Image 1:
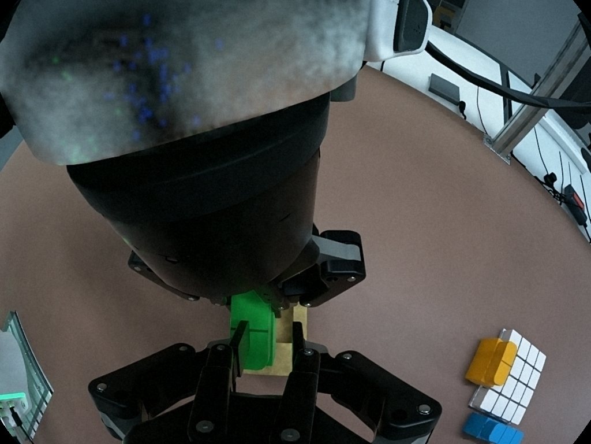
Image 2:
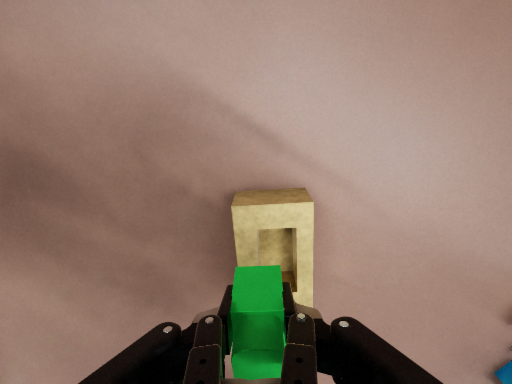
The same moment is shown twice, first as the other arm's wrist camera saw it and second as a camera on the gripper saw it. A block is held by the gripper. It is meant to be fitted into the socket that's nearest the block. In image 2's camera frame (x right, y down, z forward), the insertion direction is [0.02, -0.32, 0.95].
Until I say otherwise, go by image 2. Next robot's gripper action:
Tilt the block's back end 5.4° nearer to the camera, pivoting on its leading end. Shift the block 1.6 cm to the right and 1.1 cm nearer to the camera. Then slide it straight in.
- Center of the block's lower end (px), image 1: x=259, y=322
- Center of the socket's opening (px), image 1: x=277, y=312
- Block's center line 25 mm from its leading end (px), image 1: x=255, y=325
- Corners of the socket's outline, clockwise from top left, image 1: x=263, y=282, x=293, y=283, x=293, y=343, x=261, y=342
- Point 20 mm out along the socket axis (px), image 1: x=276, y=312
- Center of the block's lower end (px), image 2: x=260, y=298
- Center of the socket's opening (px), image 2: x=277, y=262
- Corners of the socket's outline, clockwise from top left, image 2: x=256, y=229, x=296, y=227, x=297, y=292, x=261, y=293
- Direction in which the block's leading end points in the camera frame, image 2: [0.02, -0.40, 0.91]
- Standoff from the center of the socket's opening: 2.9 cm
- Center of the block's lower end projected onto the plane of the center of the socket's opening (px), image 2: x=260, y=273
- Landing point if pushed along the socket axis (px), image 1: x=262, y=322
